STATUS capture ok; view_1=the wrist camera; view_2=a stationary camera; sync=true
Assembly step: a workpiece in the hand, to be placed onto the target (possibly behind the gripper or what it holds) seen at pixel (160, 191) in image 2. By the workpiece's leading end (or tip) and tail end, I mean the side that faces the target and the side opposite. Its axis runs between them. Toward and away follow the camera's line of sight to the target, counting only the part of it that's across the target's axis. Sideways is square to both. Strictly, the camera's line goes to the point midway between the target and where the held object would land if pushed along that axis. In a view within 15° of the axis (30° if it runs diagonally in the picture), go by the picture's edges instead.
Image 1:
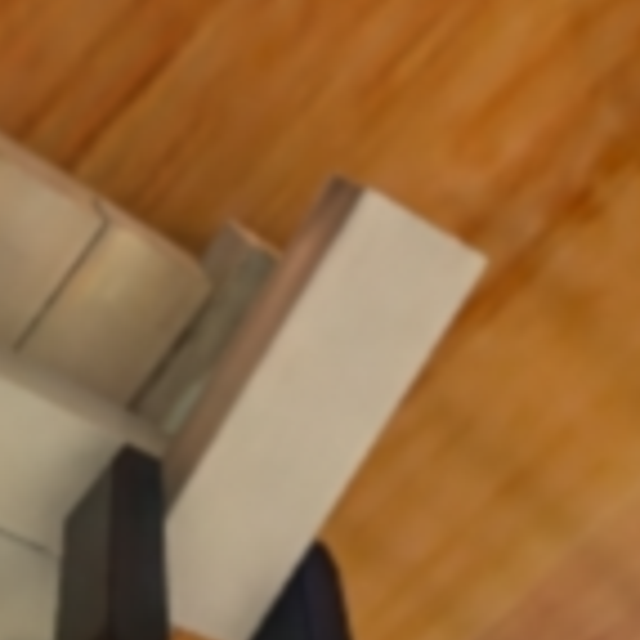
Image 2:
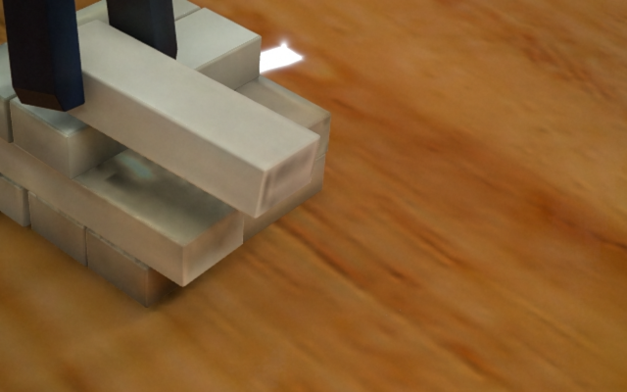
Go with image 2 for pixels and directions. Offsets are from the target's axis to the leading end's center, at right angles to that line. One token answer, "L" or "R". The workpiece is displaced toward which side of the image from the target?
R
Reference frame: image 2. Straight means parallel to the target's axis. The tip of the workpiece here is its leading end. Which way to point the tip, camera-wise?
Away from the camera.
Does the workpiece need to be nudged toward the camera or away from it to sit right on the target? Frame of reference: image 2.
Toward it
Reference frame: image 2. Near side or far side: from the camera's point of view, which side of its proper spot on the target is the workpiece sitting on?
Far side
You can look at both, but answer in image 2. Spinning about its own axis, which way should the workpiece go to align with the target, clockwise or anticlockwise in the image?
It should go clockwise.
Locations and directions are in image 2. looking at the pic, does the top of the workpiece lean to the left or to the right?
right
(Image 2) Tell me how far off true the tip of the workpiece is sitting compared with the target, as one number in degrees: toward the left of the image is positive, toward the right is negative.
7.1°
